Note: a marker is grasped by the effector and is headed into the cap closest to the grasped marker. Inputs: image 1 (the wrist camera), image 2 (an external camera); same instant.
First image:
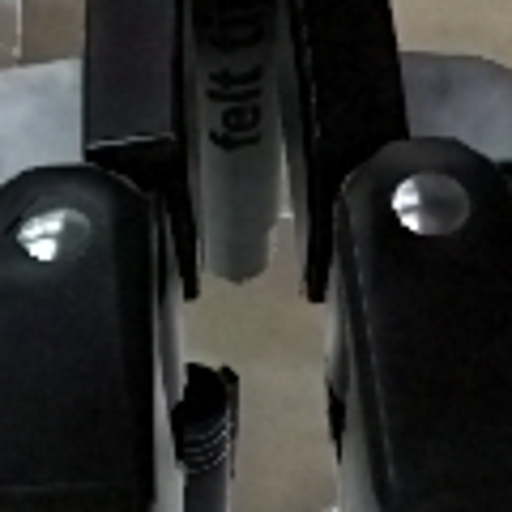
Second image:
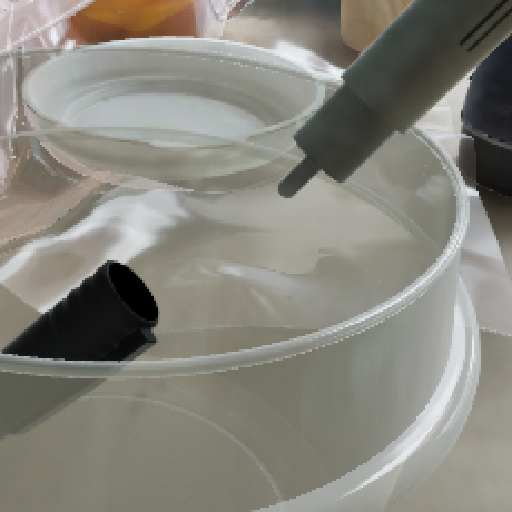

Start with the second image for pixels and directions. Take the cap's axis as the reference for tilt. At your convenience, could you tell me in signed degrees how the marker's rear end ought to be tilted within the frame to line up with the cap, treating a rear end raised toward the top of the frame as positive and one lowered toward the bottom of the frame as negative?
-6°
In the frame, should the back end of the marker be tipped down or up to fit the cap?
down
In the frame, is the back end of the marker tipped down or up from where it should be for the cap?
up
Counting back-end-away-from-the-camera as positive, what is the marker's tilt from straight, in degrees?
-3 degrees
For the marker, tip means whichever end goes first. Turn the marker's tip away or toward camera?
toward
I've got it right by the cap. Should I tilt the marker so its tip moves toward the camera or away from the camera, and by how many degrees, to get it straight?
Tip toward the camera, 3°
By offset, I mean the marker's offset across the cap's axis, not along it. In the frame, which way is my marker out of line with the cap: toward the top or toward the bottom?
bottom
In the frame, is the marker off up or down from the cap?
down
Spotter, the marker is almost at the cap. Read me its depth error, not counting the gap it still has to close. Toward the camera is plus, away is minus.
+7.4 mm
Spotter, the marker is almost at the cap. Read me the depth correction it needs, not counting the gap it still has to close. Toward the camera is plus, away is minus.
-7.4 mm
